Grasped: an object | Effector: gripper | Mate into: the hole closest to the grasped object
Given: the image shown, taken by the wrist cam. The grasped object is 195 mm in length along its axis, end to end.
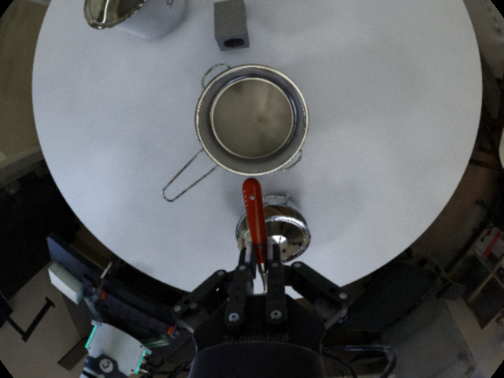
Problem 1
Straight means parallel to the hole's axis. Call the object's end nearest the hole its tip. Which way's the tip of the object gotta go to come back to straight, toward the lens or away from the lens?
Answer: Away

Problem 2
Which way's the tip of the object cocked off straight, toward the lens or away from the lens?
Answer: Toward

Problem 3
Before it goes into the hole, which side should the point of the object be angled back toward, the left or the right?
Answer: It should be angled back toward the right.

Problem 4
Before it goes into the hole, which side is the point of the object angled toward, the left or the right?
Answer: It's angled toward the left.

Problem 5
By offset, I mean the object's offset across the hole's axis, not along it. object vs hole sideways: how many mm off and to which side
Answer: 4.4 mm, right

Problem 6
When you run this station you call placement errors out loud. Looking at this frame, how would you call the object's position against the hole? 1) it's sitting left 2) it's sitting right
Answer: 2

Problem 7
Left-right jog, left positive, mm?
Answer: 4.4 mm
